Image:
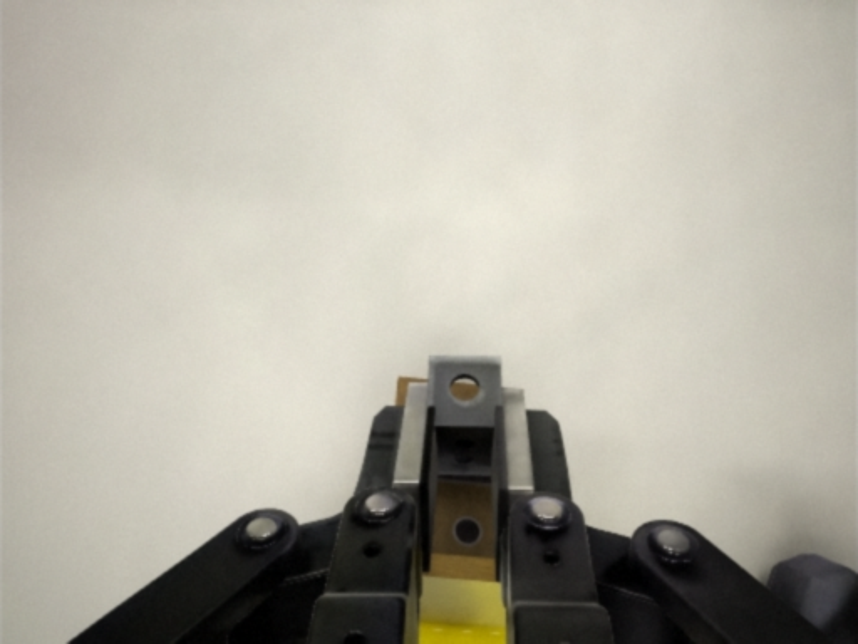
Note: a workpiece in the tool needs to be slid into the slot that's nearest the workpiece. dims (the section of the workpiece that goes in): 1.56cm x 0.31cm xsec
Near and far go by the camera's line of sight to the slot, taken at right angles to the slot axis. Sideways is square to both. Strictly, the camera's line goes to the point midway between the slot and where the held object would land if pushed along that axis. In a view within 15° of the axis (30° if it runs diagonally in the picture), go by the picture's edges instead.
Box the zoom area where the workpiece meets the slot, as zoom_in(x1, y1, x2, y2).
zoom_in(380, 380, 550, 550)
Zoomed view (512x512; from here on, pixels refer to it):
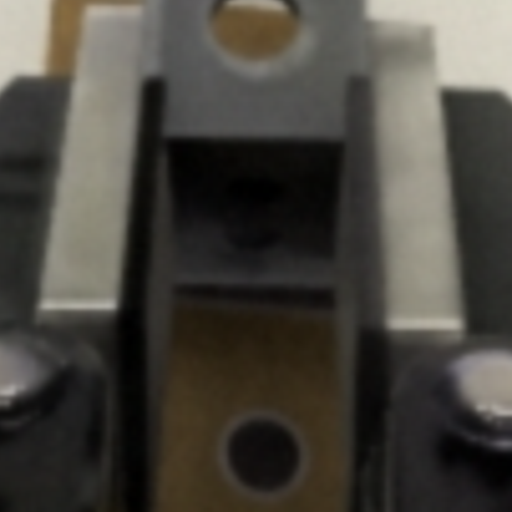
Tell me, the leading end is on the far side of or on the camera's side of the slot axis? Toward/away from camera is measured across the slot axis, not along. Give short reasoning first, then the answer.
Leading end at (253, 266), slot at (268, 271)
Gap along the axis ≈ 2.5 mm
Pushed straight in, it lands at (248, 278)
Its miss has a component of 14.9 px towards the camera
Scale that way ≈ 11.87 px/mm
Offset = 14.9 / 11.87 = 1.3 mm
Answer: Camera's side
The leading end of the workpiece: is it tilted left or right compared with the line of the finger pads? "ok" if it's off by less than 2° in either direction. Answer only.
ok
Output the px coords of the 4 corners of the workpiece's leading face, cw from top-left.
(154, 246), (353, 250), (354, 287), (152, 283)
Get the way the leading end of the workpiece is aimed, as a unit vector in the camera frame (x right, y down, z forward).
[0.04, 0.55, 0.83]
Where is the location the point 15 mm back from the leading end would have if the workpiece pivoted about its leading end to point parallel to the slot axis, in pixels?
(284, 190)
